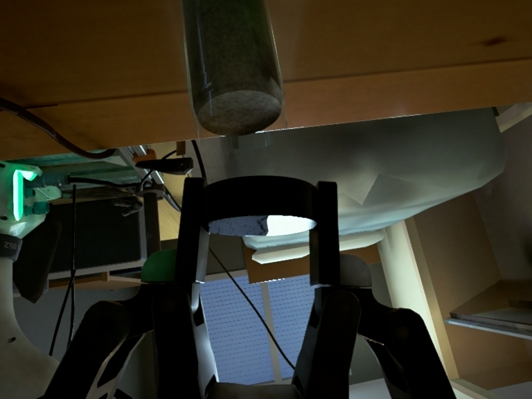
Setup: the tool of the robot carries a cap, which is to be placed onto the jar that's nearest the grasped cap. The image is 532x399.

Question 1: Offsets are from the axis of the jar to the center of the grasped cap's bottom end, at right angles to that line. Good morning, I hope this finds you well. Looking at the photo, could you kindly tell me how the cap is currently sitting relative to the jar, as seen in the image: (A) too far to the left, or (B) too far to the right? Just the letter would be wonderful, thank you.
B
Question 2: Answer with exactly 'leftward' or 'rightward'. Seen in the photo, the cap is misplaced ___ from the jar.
rightward
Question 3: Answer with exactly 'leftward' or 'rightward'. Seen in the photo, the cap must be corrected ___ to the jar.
leftward
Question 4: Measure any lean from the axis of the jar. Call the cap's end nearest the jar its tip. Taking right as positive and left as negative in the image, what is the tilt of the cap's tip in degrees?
7°
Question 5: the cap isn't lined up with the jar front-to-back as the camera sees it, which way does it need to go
back, away from the camera
